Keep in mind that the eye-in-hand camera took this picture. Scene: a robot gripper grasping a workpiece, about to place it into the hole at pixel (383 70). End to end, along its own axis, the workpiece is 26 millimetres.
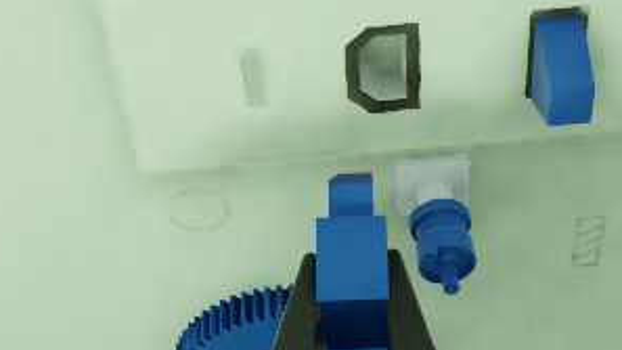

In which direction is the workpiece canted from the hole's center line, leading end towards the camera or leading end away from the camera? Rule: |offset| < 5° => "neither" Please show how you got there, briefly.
If it were straight, the workpiece would be seen about 47° from end-on
It's seen about 59° from end-on
Its rear end leans 59 - 47 = 12° away from the camera, so its leading end points towards the camera
Final answer: towards
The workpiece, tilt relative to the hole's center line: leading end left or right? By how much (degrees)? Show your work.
Leading end at [351, 196]
20 mm back along its center line: [353, 293]
If it were straight, that would be at [360, 279]
The difference has a component of 8.8 px left
At about 5.66 px/mm, that's 8.8 / 5.66 = 1.6 mm
Its rear end leans asin(1.6 / 20) = 5° that way, so its leading end points right
Final answer: right, 5°
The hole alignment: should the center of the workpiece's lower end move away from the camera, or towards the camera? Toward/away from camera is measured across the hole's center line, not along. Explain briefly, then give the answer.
Leading end at [351, 196], hole at [383, 70]
Gap along the axis ≈ 36.1 mm
Pushed straight in, it lands at [337, 72]
Its miss has a component of 3.4 px towards the camera
Scale that way ≈ 3.65 px/mm
Offset = 3.4 / 3.65 = 0.9 mm
Final answer: away
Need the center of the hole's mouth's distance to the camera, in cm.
24.1 cm
